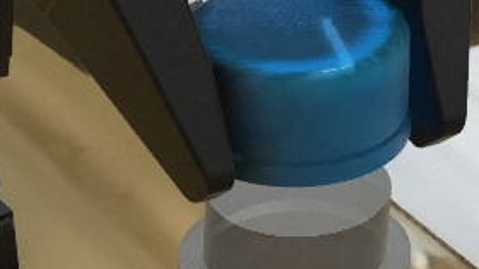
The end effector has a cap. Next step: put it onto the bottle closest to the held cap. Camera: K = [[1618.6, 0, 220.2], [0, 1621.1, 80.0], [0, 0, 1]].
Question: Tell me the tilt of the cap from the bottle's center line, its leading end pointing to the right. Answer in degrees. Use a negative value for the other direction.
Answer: 0
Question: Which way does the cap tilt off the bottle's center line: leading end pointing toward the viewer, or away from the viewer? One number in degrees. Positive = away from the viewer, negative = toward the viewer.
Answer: 0
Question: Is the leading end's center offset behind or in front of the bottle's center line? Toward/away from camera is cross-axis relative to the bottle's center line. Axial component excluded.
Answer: Behind
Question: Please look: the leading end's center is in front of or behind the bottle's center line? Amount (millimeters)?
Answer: Behind, 2.4 mm
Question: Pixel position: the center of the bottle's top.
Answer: (298, 184)
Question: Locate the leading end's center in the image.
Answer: (295, 126)
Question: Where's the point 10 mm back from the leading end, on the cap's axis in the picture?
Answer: (294, 63)
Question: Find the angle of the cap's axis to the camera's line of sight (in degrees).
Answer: 60°
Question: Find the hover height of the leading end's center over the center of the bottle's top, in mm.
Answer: 8.0 mm
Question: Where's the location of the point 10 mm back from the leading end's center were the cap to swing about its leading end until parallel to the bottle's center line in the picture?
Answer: (294, 63)
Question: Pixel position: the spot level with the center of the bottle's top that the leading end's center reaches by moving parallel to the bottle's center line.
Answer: (295, 175)
